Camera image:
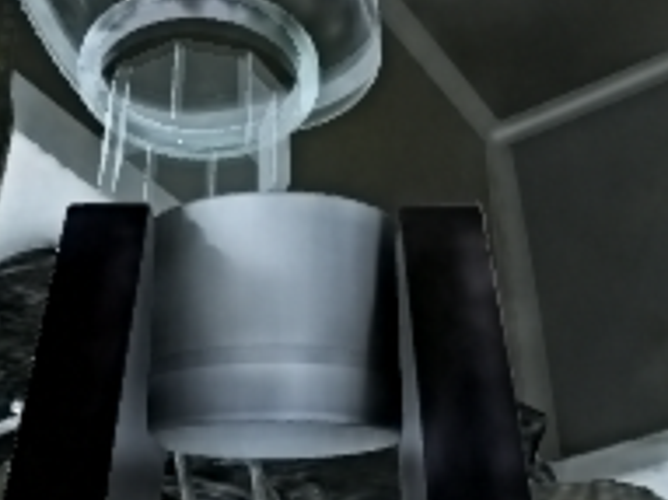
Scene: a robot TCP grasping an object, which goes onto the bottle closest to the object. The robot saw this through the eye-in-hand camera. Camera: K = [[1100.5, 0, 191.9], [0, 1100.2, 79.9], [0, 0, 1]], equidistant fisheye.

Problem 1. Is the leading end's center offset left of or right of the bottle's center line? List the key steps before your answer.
Leading end at (271, 235), bottle at (192, 188)
Gap along the axis ≈ 4.9 mm
Pushed straight on, it lands at (272, 191)
Its miss has a component of 80.1 px right
Scale that way ≈ 10.77 px/mm
Offset = 80.1 / 10.77 = 7.4 mm
=> right
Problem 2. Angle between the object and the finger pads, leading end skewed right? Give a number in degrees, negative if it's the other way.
0
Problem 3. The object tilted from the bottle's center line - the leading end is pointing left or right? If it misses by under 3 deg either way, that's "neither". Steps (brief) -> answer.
Leading end at (271, 235)
10 mm back along its center line: (272, 343)
If it were straight, that would be at (271, 332)
The difference has a component of 2.6 px right
At about 11.6 px/mm, that's 2.6 / 11.6 = 0.2 mm
Its tail end leans asin(0.2 / 10) = 1° that way, so its leading end points left
=> neither
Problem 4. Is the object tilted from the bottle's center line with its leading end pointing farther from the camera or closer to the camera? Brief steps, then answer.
If it were straight, the object would be seen about 56° from end-on
It's seen about 71° from end-on
Its tail end leans 71 - 56 = 15° farther from the camera, so its leading end points closer to the camera
=> closer
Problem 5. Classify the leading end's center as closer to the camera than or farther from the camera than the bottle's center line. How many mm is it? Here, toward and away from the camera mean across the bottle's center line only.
0.1 mm farther
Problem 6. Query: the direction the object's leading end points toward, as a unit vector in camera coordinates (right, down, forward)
[0.02, -0.89, 0.45]
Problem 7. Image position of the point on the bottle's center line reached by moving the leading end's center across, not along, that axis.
(189, 232)
